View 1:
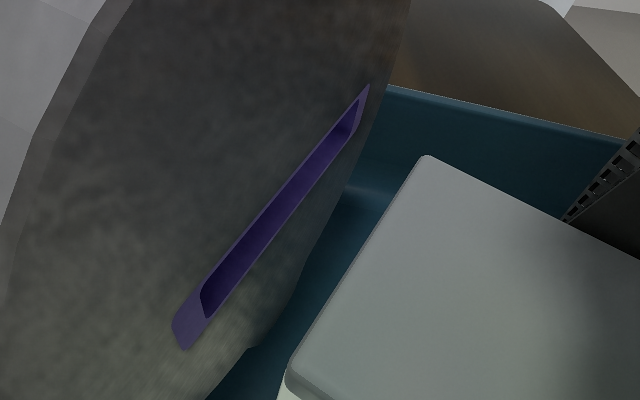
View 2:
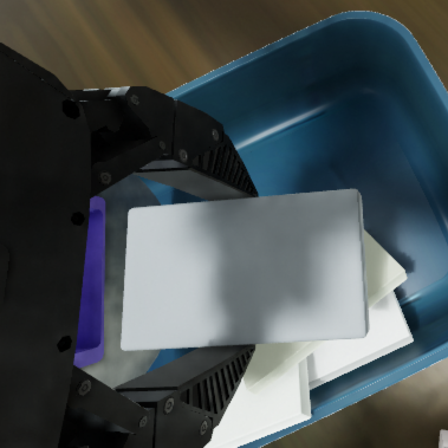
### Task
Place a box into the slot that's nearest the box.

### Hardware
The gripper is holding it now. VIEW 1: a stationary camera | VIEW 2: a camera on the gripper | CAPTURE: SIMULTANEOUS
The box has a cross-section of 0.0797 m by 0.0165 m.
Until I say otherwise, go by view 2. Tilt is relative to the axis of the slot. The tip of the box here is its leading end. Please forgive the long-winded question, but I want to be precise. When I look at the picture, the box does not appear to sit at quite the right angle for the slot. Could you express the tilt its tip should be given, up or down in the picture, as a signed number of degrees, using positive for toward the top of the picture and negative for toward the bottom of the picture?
-3°
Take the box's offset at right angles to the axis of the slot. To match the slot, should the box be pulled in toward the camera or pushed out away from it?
Pulled in
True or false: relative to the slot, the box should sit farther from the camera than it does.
False
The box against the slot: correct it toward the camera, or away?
toward the camera
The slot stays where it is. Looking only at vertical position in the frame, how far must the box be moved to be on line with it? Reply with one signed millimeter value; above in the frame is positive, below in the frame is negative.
+3 mm
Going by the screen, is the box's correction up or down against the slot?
The correction is up on the screen.
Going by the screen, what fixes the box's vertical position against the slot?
Bring it higher
